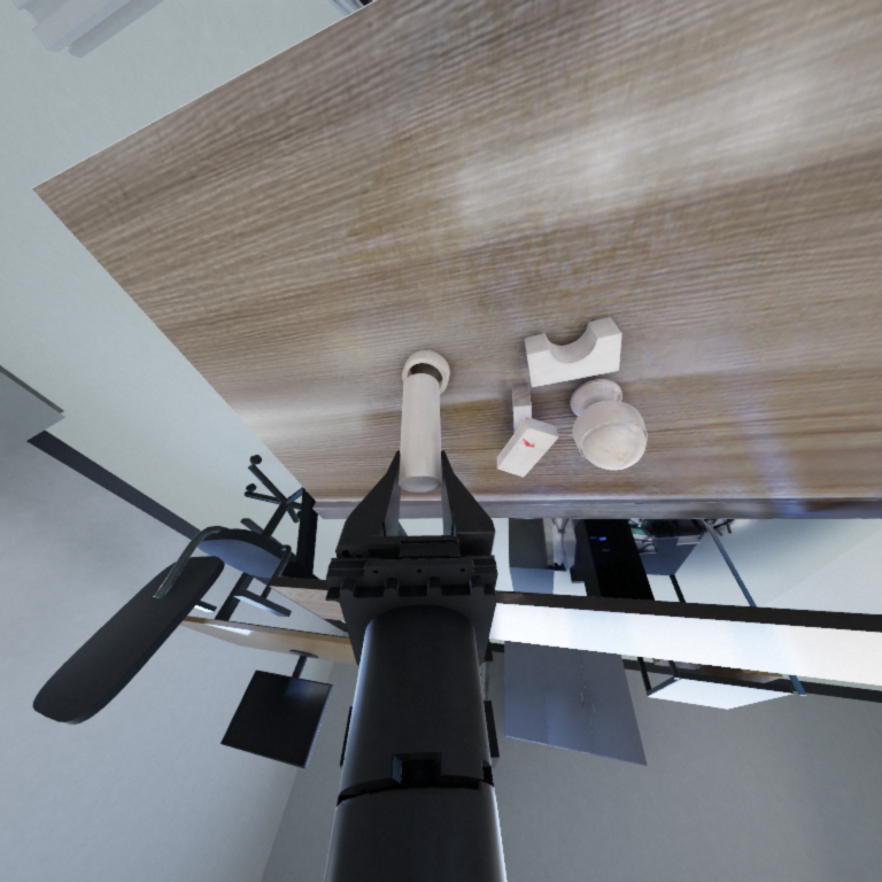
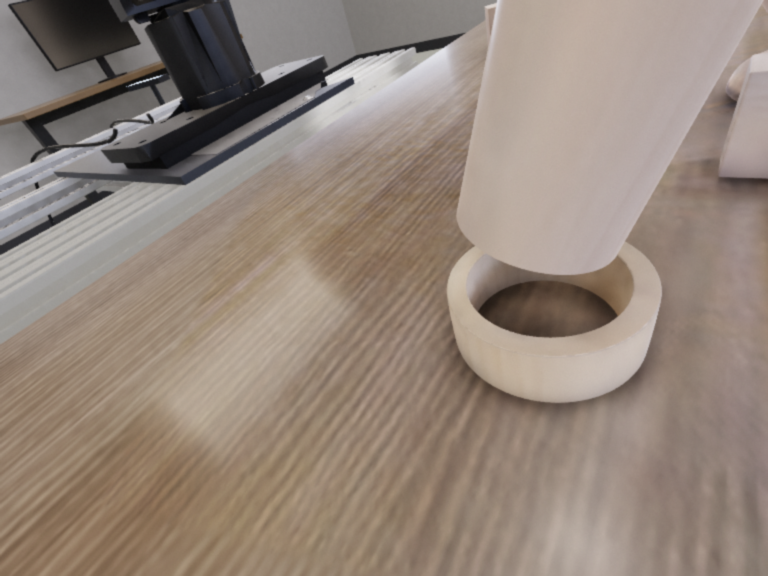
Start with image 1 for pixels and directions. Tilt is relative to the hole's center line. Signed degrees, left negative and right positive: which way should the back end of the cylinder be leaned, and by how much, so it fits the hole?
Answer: -14°
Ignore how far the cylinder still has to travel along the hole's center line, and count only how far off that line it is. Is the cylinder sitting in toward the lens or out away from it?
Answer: in
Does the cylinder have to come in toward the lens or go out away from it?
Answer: out
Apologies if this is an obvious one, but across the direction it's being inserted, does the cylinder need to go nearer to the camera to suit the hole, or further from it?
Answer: further
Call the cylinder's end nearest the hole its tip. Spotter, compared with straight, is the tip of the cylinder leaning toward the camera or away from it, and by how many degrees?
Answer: Toward the camera, 10°
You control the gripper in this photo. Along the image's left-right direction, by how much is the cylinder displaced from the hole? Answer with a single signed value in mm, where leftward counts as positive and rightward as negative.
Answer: +0.8 mm
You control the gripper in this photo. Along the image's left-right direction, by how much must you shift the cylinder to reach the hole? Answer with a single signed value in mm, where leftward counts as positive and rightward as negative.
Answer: -0.8 mm
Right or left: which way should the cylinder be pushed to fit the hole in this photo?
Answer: It should be pushed to the right.
